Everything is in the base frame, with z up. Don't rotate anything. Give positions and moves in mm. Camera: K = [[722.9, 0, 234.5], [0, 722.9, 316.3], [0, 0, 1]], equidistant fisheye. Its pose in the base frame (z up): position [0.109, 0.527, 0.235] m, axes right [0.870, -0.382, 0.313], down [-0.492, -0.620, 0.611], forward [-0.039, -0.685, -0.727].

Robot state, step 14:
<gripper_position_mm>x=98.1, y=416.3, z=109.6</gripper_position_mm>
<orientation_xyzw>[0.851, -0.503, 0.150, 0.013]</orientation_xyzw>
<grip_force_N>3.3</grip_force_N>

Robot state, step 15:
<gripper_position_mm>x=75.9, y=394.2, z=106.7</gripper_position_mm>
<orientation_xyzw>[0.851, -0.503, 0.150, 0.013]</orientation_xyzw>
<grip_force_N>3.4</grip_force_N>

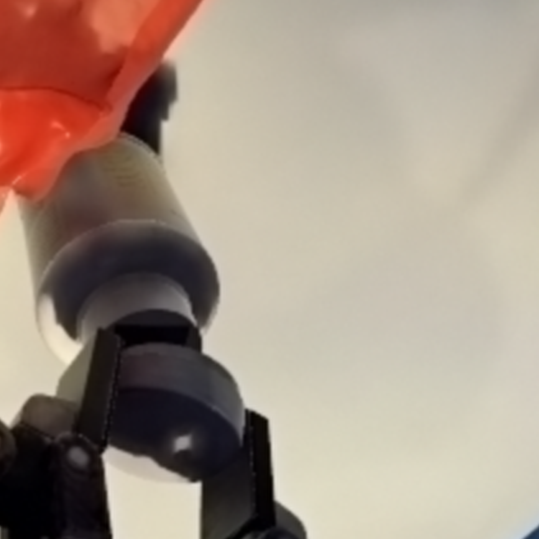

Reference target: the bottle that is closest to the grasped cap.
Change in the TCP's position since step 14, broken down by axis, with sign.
x=-22.2, y=-22.1, z=-2.9
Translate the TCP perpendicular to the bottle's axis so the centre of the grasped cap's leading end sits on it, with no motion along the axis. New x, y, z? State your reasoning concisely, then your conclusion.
Now at x=75.9, y=394.2, z=106.7
Move by x=-2.4, y=1.5, z=0.0
x: 75.9 - 2.4 = 73.5
y: 394.2 + 1.5 = 395.7
z: 106.7 + 0.0 = 106.7
Final answer: x=73.5, y=395.7, z=106.7
